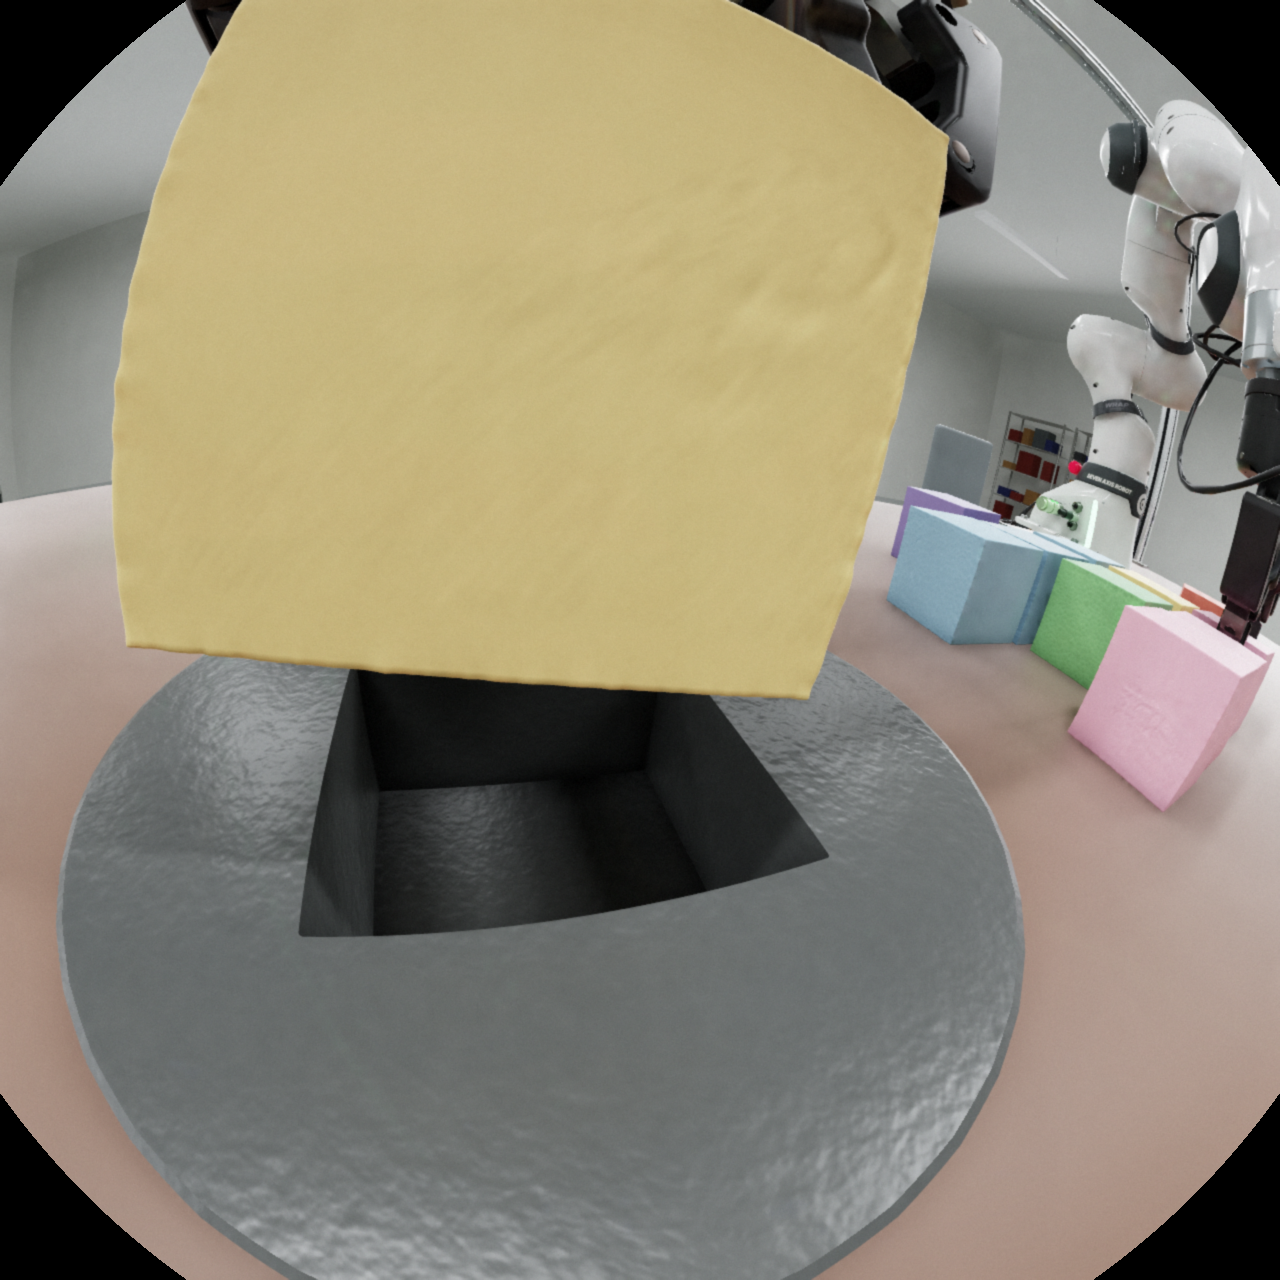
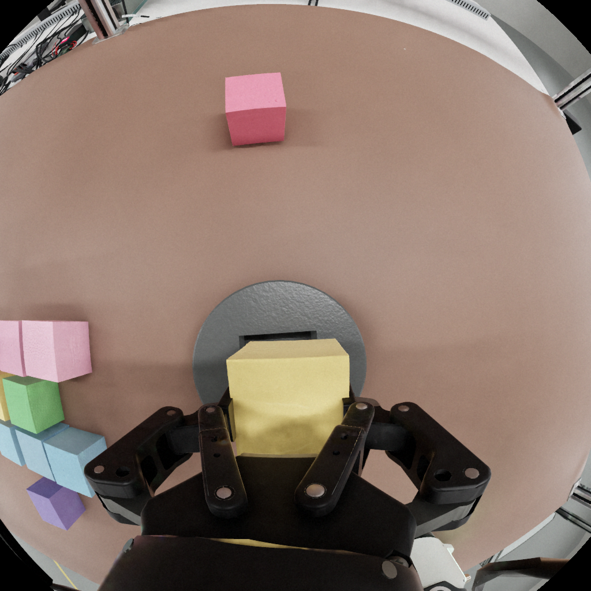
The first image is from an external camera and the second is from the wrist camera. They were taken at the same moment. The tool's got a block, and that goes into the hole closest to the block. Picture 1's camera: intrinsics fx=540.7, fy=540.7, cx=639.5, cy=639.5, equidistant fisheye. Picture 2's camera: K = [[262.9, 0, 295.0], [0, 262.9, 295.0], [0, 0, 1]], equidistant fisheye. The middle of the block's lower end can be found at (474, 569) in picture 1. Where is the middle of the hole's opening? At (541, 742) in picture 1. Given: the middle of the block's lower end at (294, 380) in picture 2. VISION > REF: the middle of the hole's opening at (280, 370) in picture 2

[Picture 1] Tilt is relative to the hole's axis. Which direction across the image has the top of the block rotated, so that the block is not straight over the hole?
Right
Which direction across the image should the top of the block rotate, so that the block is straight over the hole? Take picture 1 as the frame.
Left
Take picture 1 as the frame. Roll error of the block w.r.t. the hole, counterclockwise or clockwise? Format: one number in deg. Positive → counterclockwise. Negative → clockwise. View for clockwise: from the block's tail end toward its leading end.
-1
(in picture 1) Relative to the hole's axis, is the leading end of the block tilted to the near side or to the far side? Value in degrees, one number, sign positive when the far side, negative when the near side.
-3
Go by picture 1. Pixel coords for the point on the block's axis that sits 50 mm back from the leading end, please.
(559, 185)
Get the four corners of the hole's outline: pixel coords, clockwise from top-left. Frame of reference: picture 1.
(355, 651), (667, 640), (834, 858), (297, 936)
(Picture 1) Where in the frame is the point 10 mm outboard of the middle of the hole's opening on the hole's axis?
(543, 685)
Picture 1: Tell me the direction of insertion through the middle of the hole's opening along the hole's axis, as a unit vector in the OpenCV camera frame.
[-0.12, 0.89, 0.44]
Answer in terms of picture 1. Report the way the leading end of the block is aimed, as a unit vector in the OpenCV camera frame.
[-0.22, 0.91, 0.36]
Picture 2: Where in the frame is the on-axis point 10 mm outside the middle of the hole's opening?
(280, 373)
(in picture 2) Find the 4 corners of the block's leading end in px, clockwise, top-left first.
(249, 341), (335, 338), (336, 414), (255, 416)
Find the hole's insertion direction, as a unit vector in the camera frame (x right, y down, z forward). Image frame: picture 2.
[-0.08, 0.06, 0.99]
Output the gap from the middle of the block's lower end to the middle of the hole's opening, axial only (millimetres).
26.6 mm
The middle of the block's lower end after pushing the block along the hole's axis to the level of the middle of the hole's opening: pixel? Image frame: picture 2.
(291, 371)
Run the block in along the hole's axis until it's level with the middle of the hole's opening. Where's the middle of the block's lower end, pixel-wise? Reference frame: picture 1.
(478, 738)
